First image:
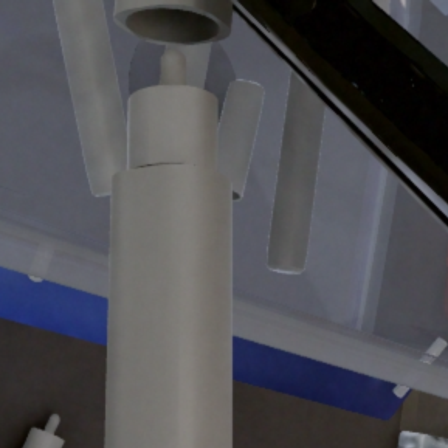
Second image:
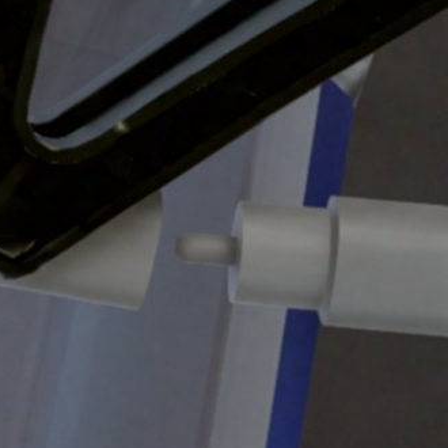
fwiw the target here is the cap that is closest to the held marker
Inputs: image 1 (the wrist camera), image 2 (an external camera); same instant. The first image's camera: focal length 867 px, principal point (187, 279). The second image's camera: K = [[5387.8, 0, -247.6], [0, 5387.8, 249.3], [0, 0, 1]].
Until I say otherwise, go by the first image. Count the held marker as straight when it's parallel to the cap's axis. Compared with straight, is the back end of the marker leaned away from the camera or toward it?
Toward the camera
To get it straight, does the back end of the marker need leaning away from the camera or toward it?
Away from the camera
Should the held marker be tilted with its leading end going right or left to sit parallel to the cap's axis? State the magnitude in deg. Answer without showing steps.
right, 3.6°
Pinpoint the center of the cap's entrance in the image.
(172, 26)
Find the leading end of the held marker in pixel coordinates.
(173, 50)
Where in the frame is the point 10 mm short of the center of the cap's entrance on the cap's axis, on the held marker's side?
(165, 110)
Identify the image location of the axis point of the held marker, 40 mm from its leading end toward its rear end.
(169, 398)
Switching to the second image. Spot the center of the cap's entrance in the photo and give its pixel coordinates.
(145, 245)
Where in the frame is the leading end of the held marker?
(174, 246)
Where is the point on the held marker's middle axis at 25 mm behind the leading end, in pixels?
(419, 268)
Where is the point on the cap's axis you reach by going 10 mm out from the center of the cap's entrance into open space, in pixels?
(241, 262)
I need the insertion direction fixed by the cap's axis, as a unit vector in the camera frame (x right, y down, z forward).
[-0.98, -0.17, -0.11]
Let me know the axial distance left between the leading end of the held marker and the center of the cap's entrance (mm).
2.9 mm
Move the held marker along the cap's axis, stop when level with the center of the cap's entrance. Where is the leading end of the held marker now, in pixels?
(146, 241)
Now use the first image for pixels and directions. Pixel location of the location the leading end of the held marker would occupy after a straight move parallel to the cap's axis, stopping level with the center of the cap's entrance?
(175, 25)
